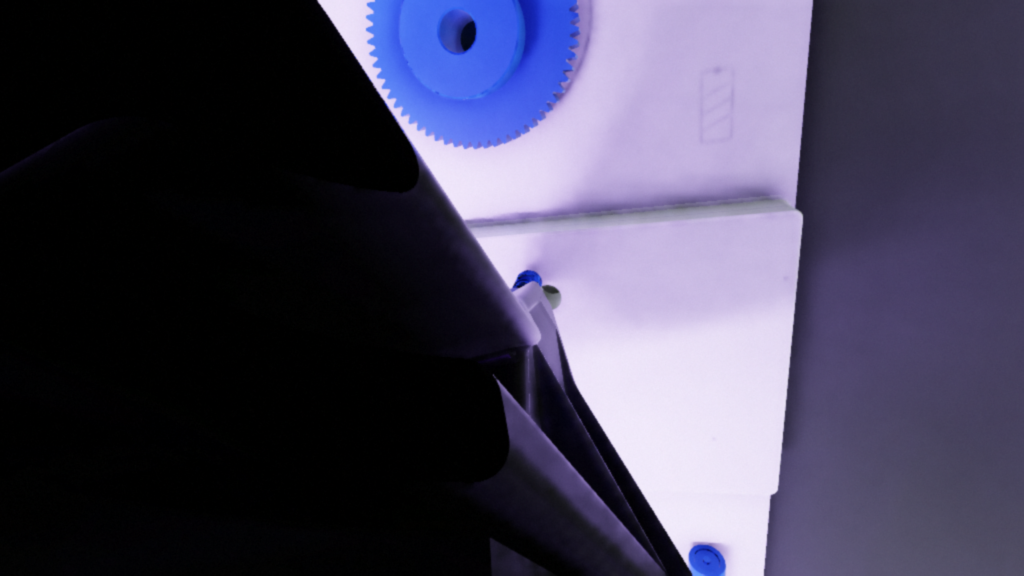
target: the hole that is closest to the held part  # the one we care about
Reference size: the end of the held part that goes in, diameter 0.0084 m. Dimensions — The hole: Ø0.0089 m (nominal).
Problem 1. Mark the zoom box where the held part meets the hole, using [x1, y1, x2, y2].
[450, 220, 580, 350]
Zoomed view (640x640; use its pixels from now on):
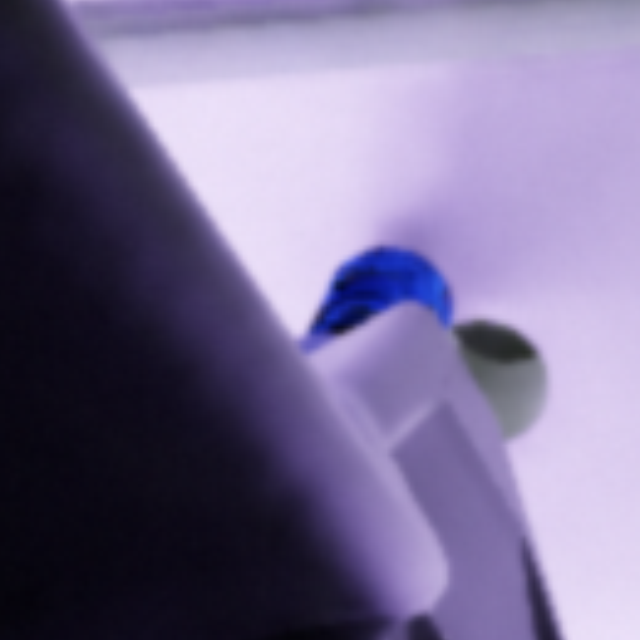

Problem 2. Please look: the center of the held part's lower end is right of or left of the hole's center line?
Left

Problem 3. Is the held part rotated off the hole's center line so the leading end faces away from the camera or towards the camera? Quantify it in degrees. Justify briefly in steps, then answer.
If it were straight, the held part would be seen about 24° from end-on
It's seen about 24° from end-on
Its tail end leans 24 - 24 = 0°
=> 0 deg

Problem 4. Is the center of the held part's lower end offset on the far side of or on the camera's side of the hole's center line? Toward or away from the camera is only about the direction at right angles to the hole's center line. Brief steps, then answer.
Leading end at [390, 303], hole at [482, 383]
Gap along the axis ≈ 3.7 mm
Pushed straight in, it lands at [399, 282]
Its miss has a component of 67.8 px towards the camera
Scale that way ≈ 13.53 px/mm
Offset = 67.8 / 13.53 = 5.0 mm
=> Camera's side
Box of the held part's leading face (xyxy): [328, 243, 453, 361]
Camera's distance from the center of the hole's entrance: 15.3 cm
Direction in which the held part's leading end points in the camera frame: [0.19, -0.39, 0.90]
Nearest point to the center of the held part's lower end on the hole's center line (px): [475, 406]
